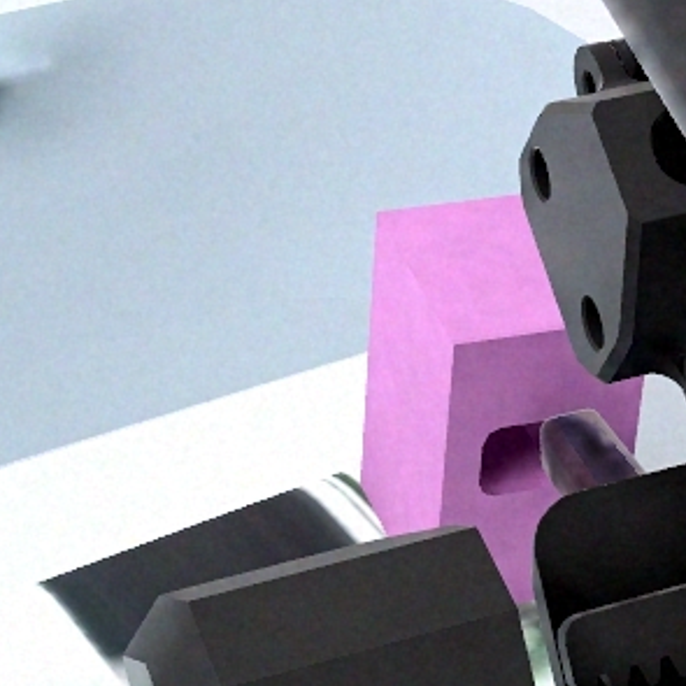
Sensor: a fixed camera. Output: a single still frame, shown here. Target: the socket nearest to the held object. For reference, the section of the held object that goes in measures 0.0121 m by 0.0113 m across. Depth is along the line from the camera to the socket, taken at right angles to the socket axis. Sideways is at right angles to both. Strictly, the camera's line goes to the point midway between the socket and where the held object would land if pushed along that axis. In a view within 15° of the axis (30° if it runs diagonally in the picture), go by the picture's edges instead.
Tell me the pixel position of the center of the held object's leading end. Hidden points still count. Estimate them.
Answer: (566, 436)

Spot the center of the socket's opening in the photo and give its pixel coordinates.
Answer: (523, 457)

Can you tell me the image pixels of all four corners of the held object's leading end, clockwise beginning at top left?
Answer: (536, 416), (594, 402), (596, 455), (539, 469)

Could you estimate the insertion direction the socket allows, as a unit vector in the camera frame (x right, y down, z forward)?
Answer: [-0.39, -0.53, 0.75]

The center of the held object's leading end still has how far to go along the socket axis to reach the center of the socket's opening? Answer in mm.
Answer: 7.0 mm

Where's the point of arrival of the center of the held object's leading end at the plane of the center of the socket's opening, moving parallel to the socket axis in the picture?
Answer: (551, 411)

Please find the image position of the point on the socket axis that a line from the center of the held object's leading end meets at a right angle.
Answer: (537, 482)

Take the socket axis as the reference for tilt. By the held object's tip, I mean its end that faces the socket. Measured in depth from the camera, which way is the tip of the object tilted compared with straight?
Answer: Away from the camera

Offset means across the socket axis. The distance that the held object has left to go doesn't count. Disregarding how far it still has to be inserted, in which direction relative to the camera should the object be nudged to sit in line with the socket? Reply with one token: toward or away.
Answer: away

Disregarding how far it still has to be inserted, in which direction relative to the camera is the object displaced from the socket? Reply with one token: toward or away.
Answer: toward

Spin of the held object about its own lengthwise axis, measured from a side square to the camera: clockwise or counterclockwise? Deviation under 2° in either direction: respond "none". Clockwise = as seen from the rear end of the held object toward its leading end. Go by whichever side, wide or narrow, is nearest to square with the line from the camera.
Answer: Clockwise
